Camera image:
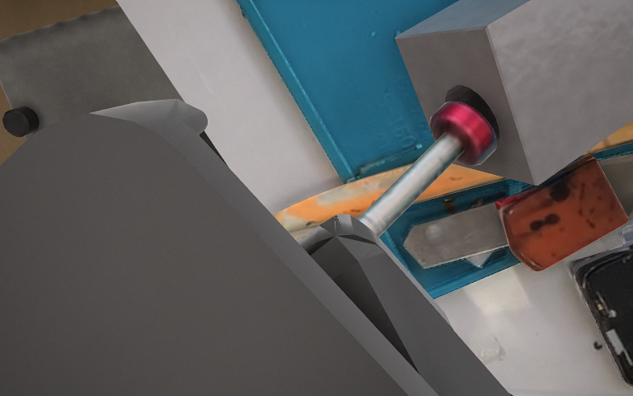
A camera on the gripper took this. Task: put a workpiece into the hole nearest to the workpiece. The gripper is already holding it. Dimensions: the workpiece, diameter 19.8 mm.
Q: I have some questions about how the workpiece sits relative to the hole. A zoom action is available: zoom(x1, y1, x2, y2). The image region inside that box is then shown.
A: zoom(270, 20, 600, 350)
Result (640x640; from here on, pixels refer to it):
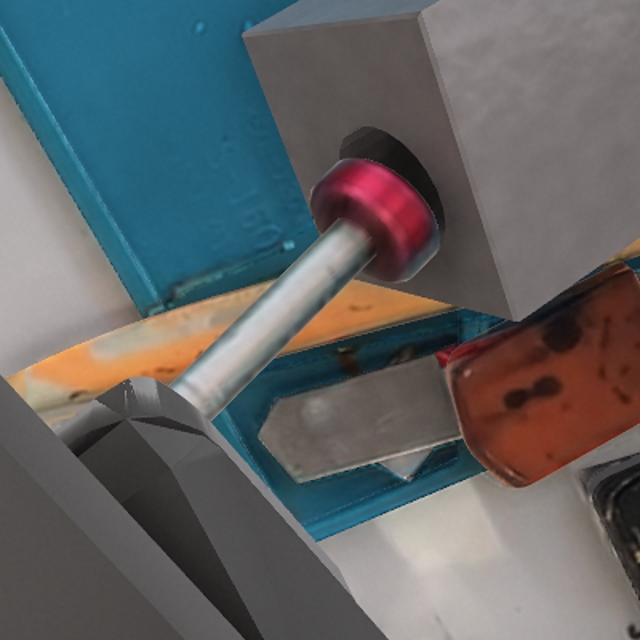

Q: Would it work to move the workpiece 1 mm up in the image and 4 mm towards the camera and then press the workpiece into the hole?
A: Not yet. That move goes the wrong way. Swing the workpiece's back end 11° up in the image, pivoting on its leading end. Shift the workpiece 1 mm up in the image and 4 mm away from the camera. Then slide it straight in.
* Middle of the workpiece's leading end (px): (388, 205)
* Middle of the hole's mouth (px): (389, 193)
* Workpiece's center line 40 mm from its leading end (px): (204, 388)
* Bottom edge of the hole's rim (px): (431, 256)
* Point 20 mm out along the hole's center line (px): (288, 258)
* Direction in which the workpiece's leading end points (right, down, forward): [0.71, -0.68, 0.19]
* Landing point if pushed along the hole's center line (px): (406, 194)
